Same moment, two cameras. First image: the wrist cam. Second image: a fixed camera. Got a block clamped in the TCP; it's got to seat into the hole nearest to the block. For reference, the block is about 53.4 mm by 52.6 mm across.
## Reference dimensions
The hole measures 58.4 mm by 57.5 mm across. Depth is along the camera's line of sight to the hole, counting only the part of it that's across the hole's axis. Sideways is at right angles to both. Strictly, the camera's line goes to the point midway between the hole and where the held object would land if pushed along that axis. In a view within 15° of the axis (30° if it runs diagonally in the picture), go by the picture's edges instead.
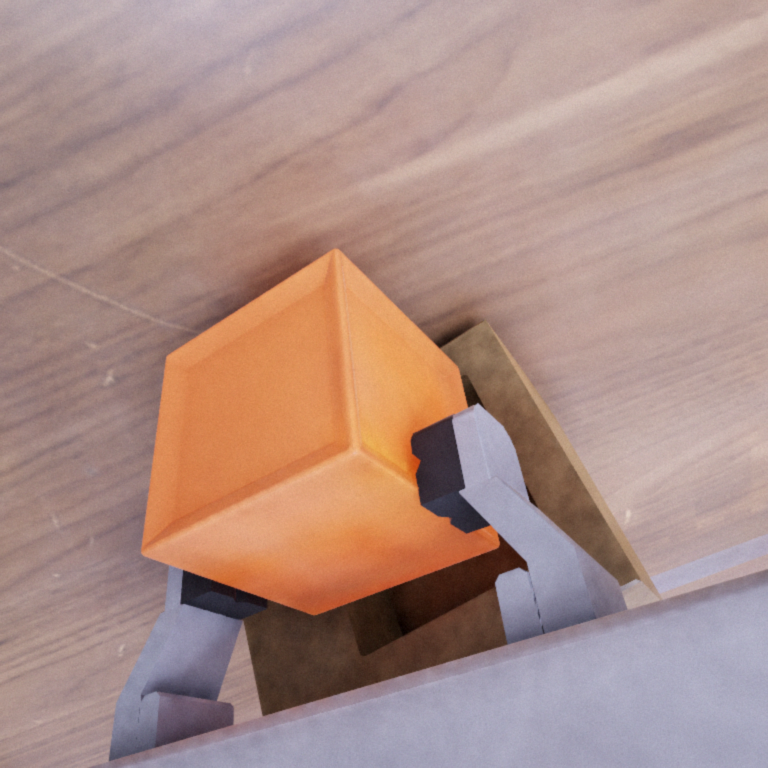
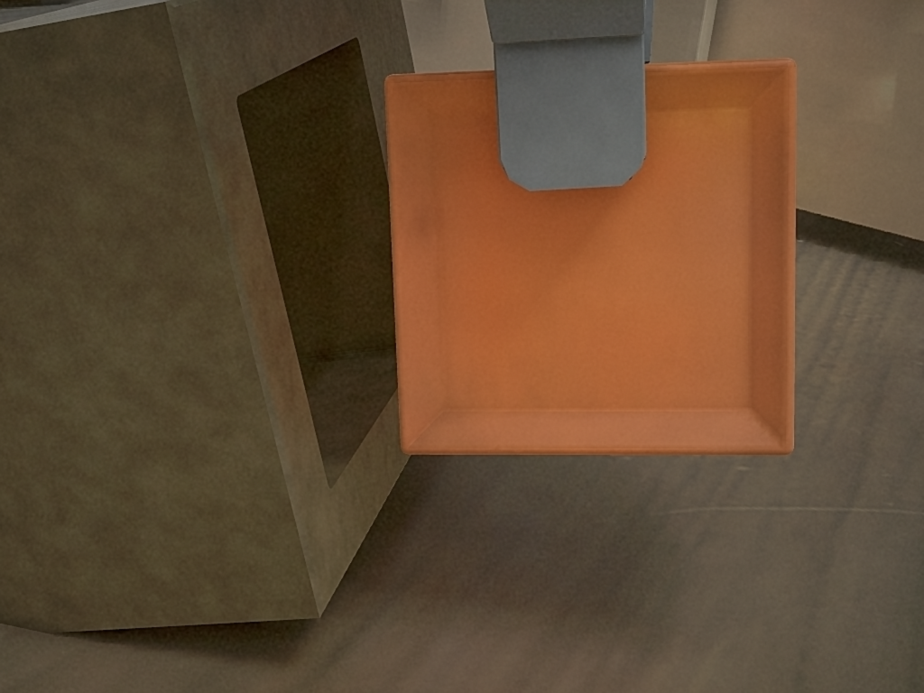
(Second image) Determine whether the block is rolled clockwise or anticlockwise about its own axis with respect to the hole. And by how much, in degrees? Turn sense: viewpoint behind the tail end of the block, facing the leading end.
Clockwise, 10.3 degrees
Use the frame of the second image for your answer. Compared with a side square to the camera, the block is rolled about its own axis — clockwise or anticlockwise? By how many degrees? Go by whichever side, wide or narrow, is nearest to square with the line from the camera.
Anticlockwise, 5.6 degrees
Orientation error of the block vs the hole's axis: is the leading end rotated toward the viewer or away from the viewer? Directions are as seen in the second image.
Toward
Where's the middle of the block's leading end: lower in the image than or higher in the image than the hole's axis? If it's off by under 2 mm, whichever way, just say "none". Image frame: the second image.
Lower
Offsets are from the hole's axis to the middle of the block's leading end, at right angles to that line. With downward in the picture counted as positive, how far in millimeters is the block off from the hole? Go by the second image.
+2.4 mm
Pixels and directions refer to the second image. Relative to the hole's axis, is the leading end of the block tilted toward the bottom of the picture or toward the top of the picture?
Up
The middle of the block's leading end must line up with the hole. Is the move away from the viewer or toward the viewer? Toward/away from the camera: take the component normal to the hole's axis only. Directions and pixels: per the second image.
Toward
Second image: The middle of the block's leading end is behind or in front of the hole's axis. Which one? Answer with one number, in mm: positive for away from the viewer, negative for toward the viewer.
1.6
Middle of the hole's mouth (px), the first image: [416, 507]
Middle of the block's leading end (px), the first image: [389, 487]
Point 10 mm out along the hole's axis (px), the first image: [400, 497]
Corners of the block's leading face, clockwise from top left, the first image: [306, 443], [459, 366], [502, 548], [314, 617]
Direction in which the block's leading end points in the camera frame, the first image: [0.56, 0.46, 0.68]
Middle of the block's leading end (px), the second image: [424, 250]
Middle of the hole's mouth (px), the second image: [344, 244]
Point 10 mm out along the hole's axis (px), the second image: [405, 236]
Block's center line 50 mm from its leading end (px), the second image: [751, 243]
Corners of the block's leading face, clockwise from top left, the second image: [381, 74], [445, 82], [456, 380], [399, 456]
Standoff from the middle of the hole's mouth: 12.4 mm
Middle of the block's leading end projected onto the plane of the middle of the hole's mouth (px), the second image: [350, 259]
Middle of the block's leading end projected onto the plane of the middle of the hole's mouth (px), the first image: [410, 500]
